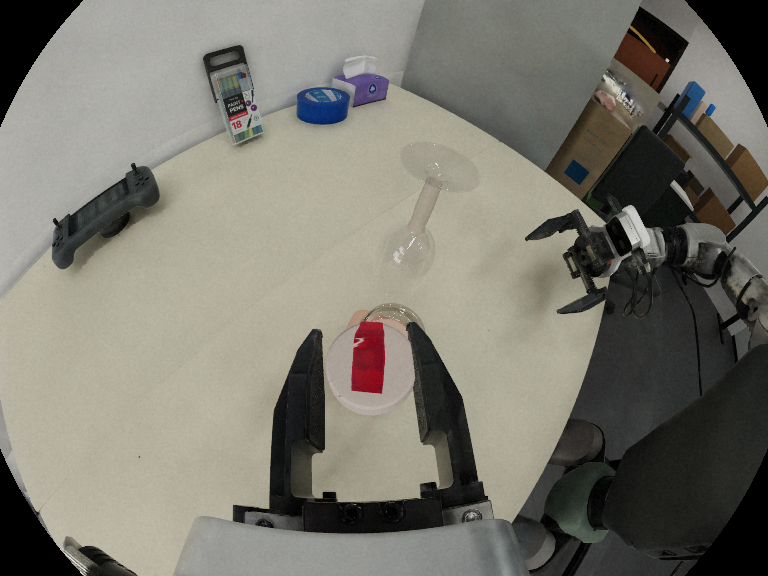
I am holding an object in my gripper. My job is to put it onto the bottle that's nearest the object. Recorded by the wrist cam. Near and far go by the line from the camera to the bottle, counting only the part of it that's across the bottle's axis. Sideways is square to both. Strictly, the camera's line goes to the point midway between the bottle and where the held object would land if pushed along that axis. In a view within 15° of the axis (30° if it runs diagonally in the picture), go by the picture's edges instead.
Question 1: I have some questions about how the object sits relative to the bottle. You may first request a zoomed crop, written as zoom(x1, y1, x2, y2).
zoom(270, 250, 520, 500)
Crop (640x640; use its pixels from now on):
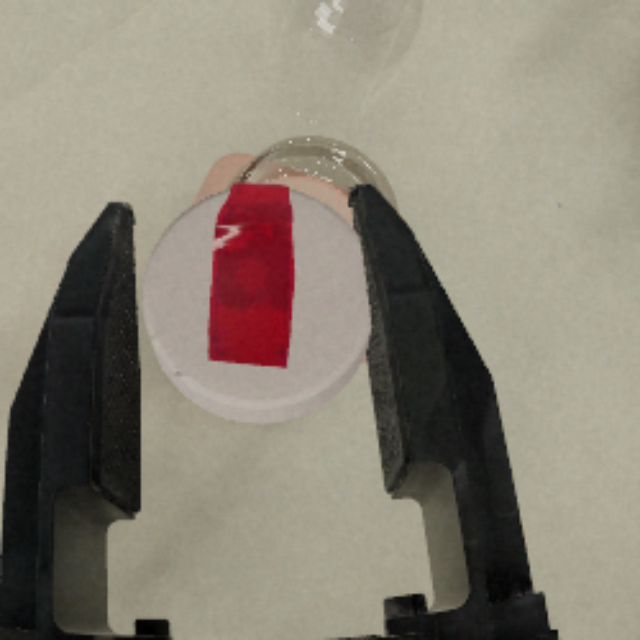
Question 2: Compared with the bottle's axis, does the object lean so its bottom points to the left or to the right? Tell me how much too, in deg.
8° right
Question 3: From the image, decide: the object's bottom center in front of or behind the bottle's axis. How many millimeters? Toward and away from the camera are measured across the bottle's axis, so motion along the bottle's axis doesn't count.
28 mm in front
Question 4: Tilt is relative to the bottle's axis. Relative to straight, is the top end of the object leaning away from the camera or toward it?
It leans 5 degrees toward the camera.
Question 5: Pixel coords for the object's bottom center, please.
(261, 312)
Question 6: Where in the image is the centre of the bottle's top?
(318, 210)
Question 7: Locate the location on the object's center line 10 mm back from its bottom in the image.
(259, 297)
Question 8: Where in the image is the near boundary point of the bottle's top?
(277, 280)
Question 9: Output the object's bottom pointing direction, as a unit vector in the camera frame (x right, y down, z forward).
[-0.01, 0.51, 0.86]
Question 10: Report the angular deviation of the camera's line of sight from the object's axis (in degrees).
14
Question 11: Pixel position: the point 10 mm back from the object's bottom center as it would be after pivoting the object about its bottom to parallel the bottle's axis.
(269, 297)
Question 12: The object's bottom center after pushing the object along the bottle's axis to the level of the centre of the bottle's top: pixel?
(253, 324)
